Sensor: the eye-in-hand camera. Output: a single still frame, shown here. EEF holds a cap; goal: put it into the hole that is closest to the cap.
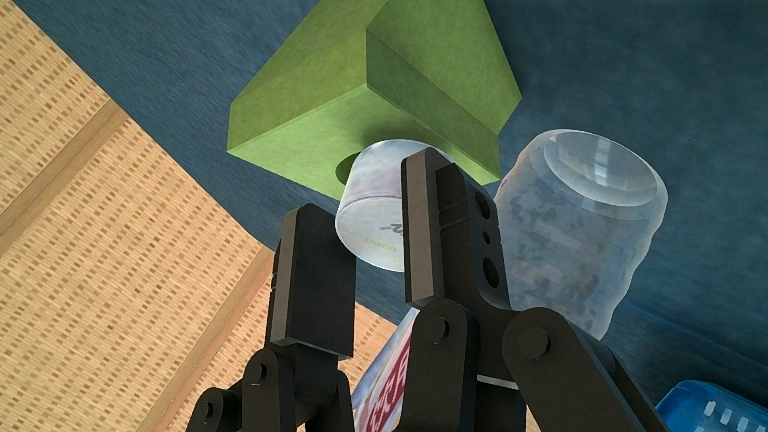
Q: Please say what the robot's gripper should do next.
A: Swing the cap's back end 12.0 degrees to the right and 17.7 degrees away from the viewer, pivoting on its leading end. Move the cap 5.6 mm to the left and 13.6 mm away from the viewer. Then push it straight in.
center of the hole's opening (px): (390, 173)
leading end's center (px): (409, 179)
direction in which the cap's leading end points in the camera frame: [0.20, -0.77, 0.61]
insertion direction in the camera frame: [-0.02, -0.93, 0.36]
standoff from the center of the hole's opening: 8.7 mm
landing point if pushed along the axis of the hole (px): (408, 152)
